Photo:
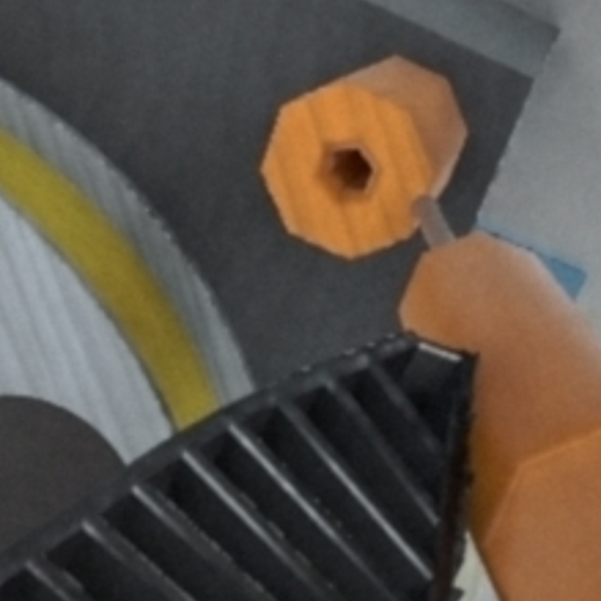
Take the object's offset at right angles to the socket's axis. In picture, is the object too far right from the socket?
Yes
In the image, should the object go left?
Yes
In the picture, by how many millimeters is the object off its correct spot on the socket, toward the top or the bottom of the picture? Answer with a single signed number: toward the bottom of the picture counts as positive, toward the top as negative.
+3.8 mm
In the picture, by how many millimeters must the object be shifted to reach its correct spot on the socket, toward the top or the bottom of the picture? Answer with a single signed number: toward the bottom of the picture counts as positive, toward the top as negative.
-3.8 mm
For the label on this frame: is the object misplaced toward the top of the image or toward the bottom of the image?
Bottom
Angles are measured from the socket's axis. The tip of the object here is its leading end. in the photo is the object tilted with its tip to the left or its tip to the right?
left
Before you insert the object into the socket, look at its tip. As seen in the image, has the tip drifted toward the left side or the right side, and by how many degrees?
The left side, 13.8 degrees
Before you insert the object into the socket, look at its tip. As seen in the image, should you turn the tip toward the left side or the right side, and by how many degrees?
The right side, 13.8 degrees
